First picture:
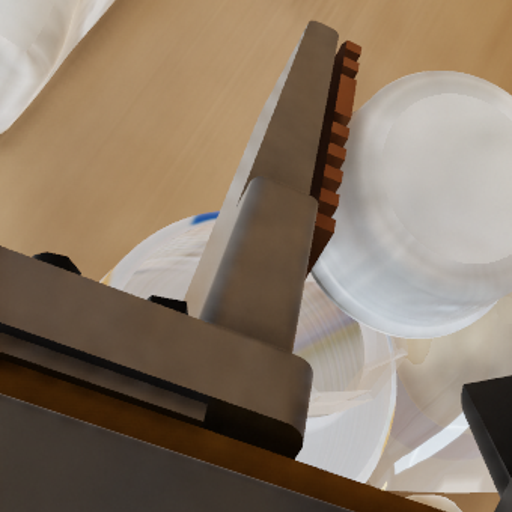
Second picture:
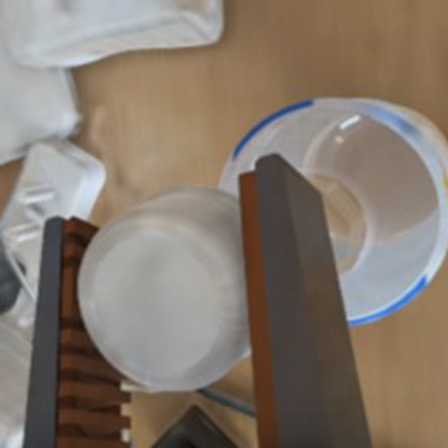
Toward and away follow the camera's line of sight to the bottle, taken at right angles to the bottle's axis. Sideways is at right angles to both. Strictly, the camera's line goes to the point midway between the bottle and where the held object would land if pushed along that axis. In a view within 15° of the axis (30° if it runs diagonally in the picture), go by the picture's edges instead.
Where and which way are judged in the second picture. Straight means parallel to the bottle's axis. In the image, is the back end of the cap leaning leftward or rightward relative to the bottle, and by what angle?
Leftward, 4.0°
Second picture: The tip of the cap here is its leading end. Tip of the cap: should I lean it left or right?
Left.
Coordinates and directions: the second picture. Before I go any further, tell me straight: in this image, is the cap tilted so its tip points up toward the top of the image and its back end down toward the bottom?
Yes
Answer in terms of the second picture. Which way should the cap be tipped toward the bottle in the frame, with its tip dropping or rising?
dropping
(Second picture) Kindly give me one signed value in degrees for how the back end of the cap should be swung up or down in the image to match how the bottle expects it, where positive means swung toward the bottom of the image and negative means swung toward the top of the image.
-3.7°
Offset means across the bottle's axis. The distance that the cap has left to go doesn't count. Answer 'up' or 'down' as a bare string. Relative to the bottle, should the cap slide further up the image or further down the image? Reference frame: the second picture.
up
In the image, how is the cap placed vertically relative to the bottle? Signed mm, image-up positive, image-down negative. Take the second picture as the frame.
-1 mm
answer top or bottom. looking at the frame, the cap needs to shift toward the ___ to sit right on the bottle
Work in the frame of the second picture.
top
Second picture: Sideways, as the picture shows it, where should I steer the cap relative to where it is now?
Further right
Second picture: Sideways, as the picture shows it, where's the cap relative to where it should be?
Too far left
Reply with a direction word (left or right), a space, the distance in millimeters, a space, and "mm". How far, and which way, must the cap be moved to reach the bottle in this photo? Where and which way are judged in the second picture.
right 9 mm
